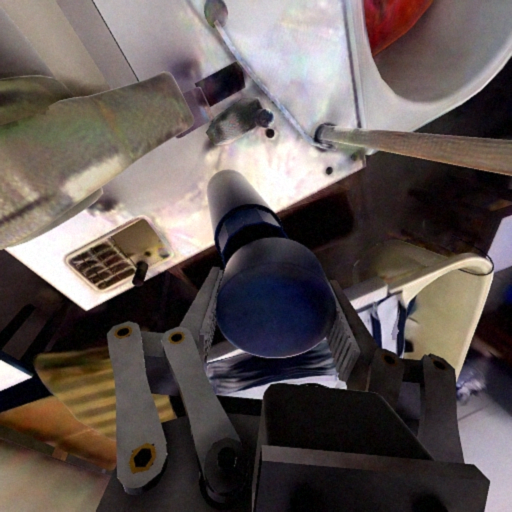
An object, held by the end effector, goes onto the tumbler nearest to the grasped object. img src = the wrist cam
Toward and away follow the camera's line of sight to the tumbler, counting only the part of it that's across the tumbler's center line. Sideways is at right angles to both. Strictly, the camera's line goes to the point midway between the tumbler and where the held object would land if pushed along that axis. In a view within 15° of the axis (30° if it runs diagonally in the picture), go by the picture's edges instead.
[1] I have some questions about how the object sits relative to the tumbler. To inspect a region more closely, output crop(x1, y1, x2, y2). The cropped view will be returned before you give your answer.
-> crop(170, 130, 380, 340)
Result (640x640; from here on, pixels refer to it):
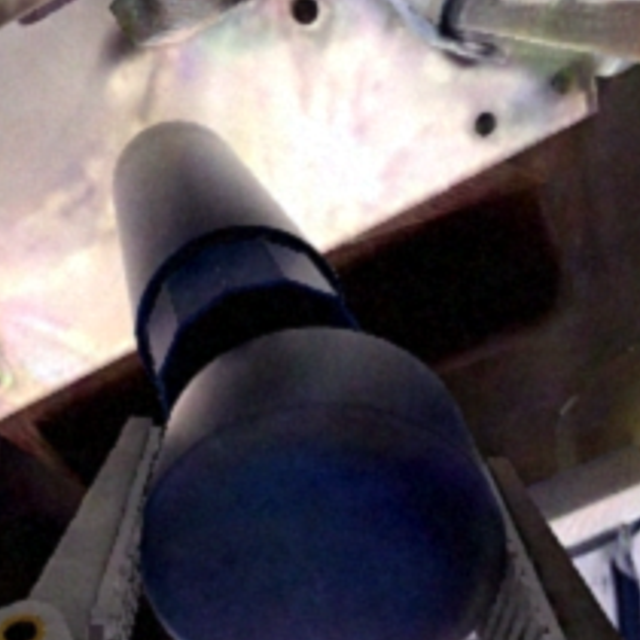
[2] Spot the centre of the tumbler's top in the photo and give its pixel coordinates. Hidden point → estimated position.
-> [266, 380]
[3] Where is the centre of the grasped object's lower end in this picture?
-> [313, 465]
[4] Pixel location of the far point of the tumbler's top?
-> [302, 455]
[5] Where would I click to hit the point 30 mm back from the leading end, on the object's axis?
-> [319, 558]
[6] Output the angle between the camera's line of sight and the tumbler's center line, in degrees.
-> 34°
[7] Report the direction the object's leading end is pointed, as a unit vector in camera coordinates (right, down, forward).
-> [0.03, -0.46, 0.89]
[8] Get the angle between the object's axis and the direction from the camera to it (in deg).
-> 34°
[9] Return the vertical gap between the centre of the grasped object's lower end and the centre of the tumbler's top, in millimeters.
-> 43.1 mm
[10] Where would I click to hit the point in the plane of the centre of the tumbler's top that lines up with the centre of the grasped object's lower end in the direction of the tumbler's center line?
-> [268, 368]
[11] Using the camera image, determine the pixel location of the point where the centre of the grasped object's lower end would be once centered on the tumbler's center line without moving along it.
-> [311, 478]
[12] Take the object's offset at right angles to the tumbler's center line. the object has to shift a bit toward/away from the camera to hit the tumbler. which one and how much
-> away, 3.1 mm
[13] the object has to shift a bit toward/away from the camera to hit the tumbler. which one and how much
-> away, 3.1 mm
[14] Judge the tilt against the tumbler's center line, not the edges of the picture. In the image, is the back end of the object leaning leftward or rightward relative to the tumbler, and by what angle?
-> Leftward, 12°
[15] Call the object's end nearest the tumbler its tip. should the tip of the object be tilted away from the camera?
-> no
